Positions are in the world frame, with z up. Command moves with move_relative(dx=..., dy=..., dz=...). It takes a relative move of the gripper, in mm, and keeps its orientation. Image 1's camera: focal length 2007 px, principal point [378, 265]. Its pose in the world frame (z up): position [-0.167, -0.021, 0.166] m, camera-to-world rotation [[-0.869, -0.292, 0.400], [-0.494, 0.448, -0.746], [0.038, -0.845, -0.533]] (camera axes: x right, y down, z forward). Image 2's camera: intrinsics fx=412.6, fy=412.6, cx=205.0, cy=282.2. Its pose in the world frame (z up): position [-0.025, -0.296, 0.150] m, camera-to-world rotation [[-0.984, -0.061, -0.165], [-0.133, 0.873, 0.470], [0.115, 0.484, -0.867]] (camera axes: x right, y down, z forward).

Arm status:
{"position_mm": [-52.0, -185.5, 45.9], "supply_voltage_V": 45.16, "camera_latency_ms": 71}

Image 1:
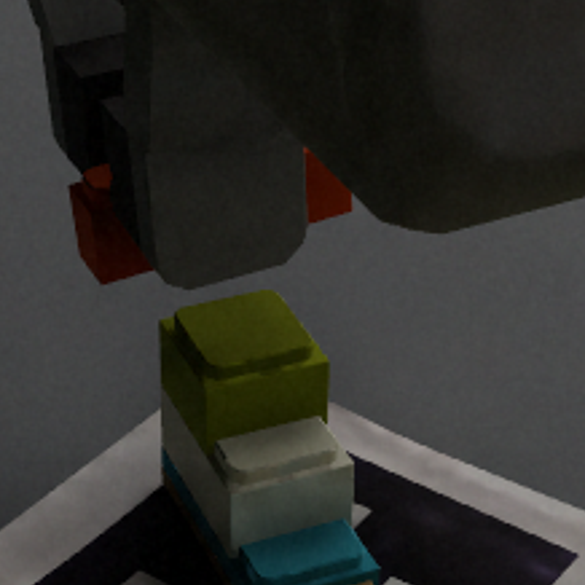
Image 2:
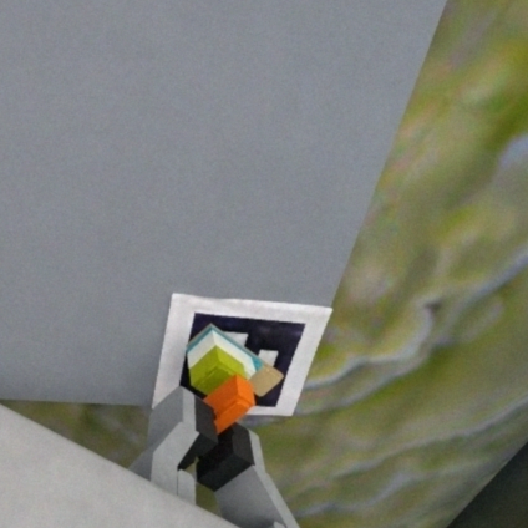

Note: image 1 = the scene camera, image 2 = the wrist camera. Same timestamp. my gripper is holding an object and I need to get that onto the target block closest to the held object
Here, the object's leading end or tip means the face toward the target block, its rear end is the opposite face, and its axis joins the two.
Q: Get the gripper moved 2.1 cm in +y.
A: move_relative(dx=0.0, dy=21.0, dz=0.0)

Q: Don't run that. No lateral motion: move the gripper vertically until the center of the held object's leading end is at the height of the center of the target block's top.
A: move_relative(dx=0.0, dy=0.0, dz=-10.6)
